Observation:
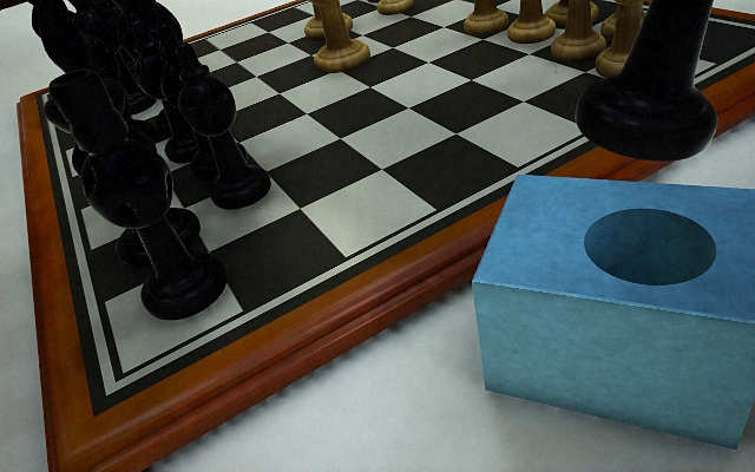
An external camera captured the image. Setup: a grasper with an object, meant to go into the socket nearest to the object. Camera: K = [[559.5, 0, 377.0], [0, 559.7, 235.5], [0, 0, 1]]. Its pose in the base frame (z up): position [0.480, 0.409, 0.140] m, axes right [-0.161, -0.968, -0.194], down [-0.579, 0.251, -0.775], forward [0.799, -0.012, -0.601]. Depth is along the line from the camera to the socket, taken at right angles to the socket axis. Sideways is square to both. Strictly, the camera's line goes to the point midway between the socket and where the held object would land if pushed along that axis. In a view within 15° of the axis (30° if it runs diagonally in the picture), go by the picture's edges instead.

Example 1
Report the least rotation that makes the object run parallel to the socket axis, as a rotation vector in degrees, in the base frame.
[-11, 4, 0]
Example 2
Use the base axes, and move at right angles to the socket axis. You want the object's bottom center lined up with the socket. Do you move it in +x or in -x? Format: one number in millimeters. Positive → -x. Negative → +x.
1
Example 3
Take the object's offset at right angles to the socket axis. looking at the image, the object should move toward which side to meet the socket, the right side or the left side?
the right side
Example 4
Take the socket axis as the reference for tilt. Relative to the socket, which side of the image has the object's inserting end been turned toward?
Left
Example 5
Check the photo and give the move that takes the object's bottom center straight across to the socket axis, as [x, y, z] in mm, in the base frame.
[-1.1, -4.2, 0.0]
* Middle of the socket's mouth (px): [647, 243]
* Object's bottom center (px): [639, 129]
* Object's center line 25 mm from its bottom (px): [681, 3]
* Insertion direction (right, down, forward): [0.19, 0.78, 0.60]
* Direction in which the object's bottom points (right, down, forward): [0.00, 0.77, 0.64]
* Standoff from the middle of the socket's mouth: 31 mm
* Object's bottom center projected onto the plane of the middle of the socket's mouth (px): [627, 245]
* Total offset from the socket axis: 4 mm
